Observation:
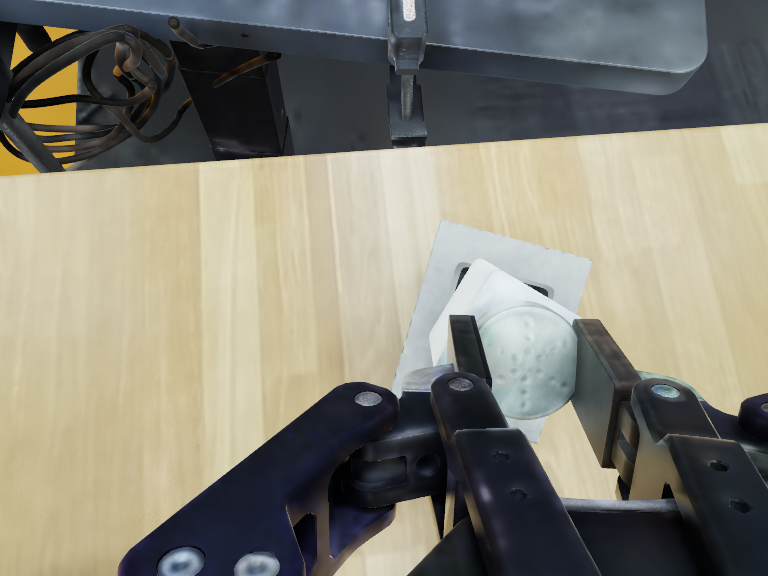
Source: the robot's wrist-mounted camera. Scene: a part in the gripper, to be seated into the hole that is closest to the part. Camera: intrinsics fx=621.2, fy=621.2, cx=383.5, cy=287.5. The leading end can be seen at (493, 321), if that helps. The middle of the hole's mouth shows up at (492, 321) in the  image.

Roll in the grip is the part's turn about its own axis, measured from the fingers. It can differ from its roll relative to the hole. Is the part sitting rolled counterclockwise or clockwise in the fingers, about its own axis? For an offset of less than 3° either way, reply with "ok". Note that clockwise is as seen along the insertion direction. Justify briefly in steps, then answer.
Across its leading end, its midline runs from (467, 362) to (519, 280)
Square in the fingers, that would run from (491, 369) to (495, 273)
So it's rolled about 29° clockwise
Answer: clockwise
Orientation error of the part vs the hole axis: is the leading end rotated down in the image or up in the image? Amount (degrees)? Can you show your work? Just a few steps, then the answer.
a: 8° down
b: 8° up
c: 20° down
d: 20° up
Leading end at (493, 321)
50 mm back along its center line: (516, 351)
If it were straight, that would be at (491, 325)
The difference has a component of 25.8 px down in the image
At about 3.53 px/mm, that's 25.8 / 3.53 = 7.3 mm
Its rear end leans asin(7.3 / 50) = 8° that way, so its leading end points up in the image
Answer: b
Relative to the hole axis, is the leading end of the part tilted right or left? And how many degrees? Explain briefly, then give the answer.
Leading end at (493, 321)
50 mm back along its center line: (516, 351)
If it were straight, that would be at (491, 325)
The difference has a component of 25.1 px right
At about 3.58 px/mm, that's 25.1 / 3.58 = 7.0 mm
Its rear end leans asin(7.0 / 50) = 8° that way, so its leading end points left
Answer: left, 8°
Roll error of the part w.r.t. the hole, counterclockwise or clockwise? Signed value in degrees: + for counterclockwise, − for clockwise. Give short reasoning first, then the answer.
Across its leading end, its midline runs from (467, 362) to (519, 280)
Matched to the hole, that would run from (479, 367) to (507, 275)
So it's rolled about 15° clockwise
Answer: -15
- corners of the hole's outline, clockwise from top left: (457, 260), (556, 287), (527, 384), (430, 354)
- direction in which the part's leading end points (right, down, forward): [0.04, -0.11, 0.99]
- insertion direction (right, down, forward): [0.19, 0.03, 0.98]
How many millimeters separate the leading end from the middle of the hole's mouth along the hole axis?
Can't tell exactly from nearly end-on: probably 7 to 32 mm. A side view would help.
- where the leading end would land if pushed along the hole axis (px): (493, 321)
